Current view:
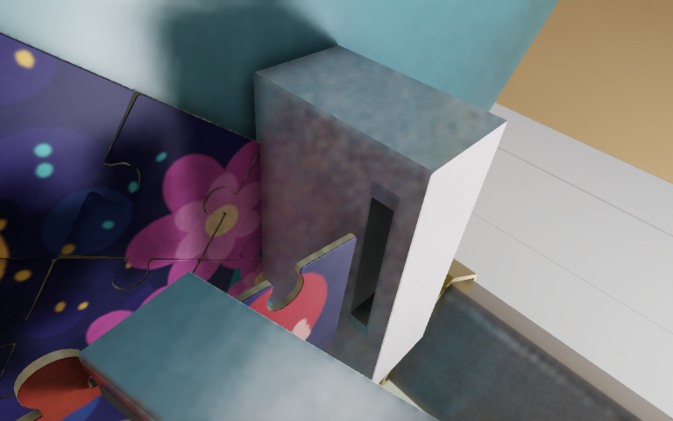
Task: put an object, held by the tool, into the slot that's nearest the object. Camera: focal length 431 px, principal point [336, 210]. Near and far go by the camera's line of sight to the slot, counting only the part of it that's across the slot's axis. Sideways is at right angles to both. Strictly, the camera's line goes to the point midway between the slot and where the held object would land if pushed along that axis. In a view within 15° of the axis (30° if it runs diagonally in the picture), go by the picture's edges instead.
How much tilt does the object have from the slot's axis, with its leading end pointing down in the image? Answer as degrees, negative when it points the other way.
5
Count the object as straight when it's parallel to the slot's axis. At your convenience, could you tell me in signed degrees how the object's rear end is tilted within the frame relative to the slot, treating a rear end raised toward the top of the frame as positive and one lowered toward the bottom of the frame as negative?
+5°
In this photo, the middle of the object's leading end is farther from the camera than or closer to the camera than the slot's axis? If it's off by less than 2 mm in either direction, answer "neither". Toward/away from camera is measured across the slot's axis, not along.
farther
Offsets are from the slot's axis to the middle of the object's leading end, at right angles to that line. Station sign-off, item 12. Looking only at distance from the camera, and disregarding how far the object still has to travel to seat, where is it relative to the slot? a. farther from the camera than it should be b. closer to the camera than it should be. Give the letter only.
a
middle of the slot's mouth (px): [369, 269]
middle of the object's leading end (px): [342, 291]
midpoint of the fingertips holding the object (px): [158, 406]
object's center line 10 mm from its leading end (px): [315, 309]
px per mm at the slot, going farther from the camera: 1.9
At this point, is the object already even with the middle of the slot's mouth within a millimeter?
no
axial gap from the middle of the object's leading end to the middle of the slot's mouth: 9.5 mm
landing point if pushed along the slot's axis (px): [363, 274]
